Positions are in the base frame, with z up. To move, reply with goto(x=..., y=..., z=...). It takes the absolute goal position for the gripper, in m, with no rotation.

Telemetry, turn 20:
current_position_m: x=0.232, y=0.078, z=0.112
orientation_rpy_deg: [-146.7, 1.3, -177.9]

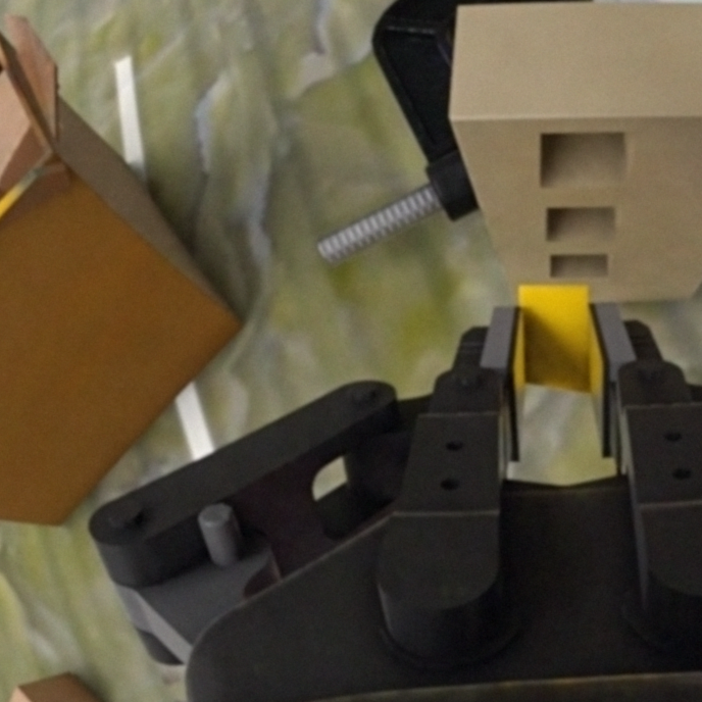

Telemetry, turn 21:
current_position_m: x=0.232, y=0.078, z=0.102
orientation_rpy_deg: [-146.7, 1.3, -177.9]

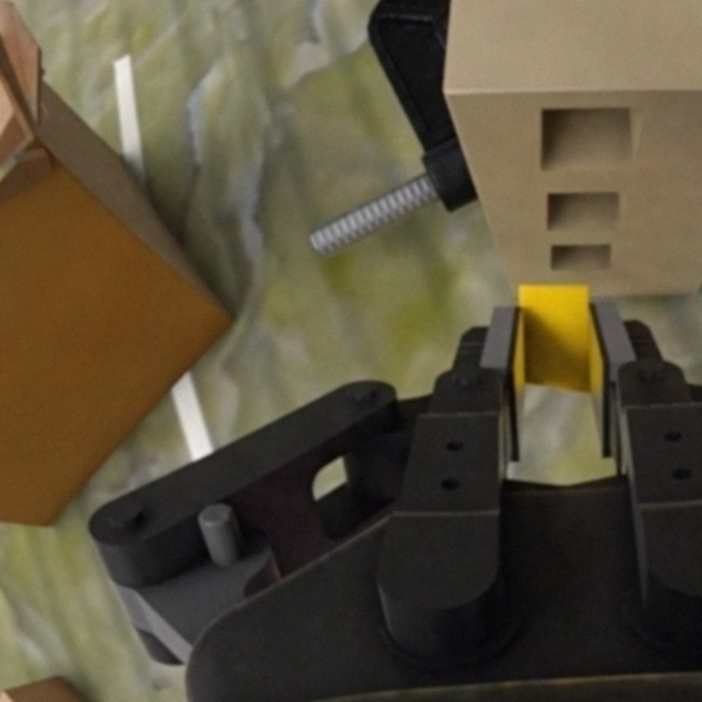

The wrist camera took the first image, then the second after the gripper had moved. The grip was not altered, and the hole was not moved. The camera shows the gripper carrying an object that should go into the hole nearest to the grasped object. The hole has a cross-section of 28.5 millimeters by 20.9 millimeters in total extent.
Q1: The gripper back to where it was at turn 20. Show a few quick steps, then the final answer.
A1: Now at x=0.232, y=0.078, z=0.102
Move by x=0.000, y=0.000, z=0.010
x: 0.232 + 0.000 = 0.232
y: 0.078 + 0.000 = 0.078
z: 0.102 + 0.010 = 0.112
Answer: goto(x=0.232, y=0.078, z=0.112)
